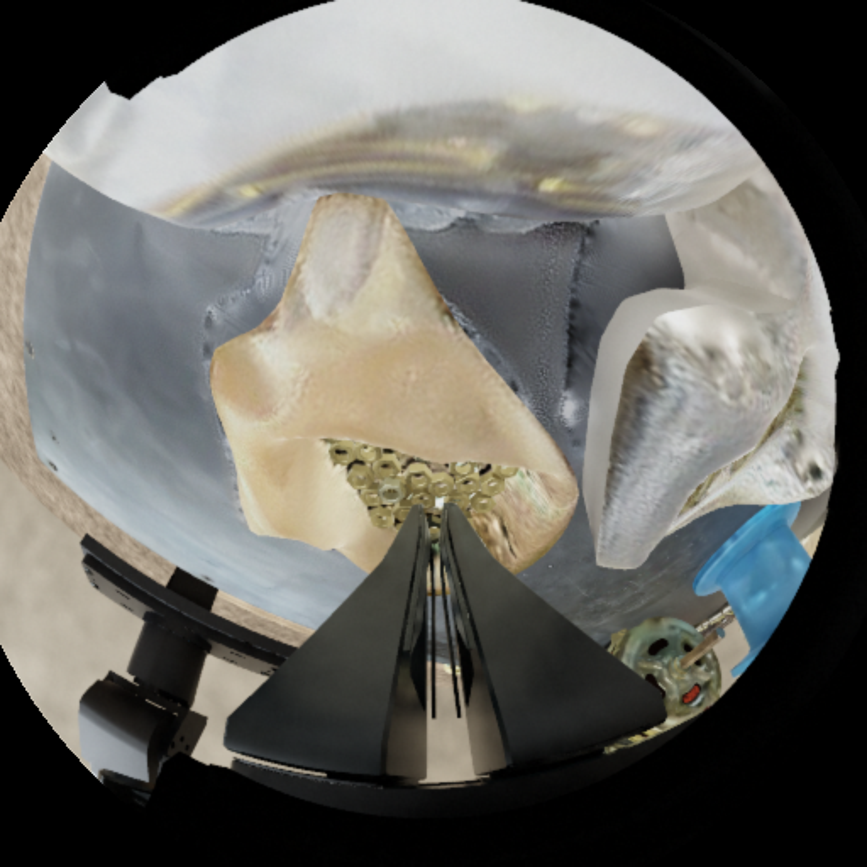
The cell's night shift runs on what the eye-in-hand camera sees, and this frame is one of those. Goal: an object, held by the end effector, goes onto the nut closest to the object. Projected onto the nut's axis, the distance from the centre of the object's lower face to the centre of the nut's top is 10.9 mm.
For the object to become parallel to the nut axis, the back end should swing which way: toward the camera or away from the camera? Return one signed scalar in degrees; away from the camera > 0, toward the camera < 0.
18
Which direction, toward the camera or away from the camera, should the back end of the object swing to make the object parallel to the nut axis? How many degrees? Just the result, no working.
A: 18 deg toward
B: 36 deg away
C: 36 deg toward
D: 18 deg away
D
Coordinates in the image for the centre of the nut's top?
[424, 502]
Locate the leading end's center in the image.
[432, 526]
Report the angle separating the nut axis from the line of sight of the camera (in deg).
46 deg
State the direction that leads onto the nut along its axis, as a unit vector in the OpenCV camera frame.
[-0.03, -0.56, 0.83]
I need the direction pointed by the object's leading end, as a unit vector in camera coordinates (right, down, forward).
[-0.03, -0.28, 0.96]
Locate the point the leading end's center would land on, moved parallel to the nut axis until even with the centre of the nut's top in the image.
[431, 502]
